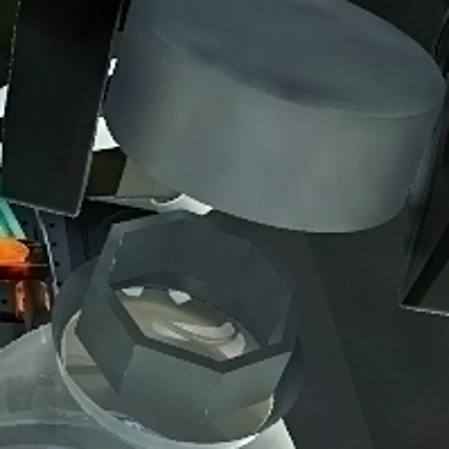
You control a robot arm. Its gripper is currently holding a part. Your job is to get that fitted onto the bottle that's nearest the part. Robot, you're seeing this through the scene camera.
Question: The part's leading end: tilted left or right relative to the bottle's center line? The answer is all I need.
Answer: Right

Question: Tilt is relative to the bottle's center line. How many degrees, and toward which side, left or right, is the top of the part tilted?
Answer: 3 degrees, left
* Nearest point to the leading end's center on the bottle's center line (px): (260, 135)
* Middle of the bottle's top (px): (201, 286)
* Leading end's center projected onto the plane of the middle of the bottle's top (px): (197, 299)

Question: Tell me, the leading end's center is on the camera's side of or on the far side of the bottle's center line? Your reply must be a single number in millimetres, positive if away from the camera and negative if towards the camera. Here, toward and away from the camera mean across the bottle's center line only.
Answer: -2.0

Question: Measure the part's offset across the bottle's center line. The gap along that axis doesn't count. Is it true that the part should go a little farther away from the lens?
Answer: Yes
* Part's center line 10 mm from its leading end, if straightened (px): (292, 58)
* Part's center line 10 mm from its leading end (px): (290, 46)

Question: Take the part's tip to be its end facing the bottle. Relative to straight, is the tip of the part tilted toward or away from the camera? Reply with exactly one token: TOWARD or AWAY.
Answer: TOWARD

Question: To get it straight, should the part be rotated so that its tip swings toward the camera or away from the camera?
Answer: Away from the camera
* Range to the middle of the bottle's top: 12.7 cm
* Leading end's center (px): (256, 148)
